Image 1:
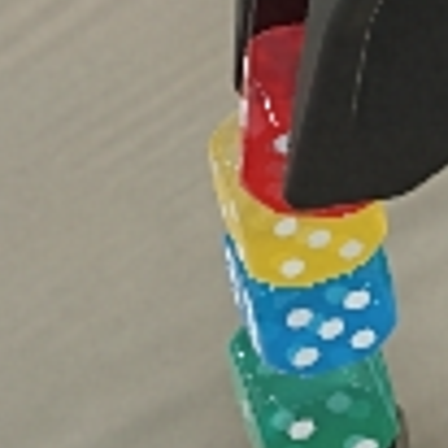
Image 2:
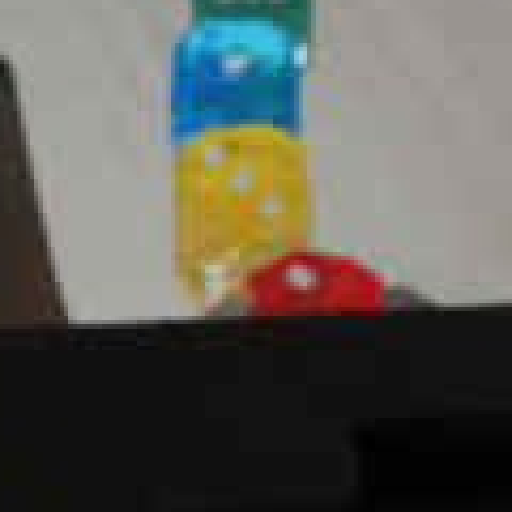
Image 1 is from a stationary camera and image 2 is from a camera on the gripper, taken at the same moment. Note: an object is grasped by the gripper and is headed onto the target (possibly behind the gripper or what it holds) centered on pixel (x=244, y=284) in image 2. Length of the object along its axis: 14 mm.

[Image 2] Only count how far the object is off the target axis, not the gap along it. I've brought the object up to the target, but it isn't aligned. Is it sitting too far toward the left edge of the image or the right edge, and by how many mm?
The right edge, 6 mm
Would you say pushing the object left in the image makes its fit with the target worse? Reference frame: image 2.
No
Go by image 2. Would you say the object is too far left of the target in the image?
No
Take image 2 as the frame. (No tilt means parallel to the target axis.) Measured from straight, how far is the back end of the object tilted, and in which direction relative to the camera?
12°, toward the camera
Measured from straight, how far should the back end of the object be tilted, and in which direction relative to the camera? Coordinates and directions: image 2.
12°, away from the camera
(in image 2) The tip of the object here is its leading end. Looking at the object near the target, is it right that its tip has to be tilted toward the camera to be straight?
Yes
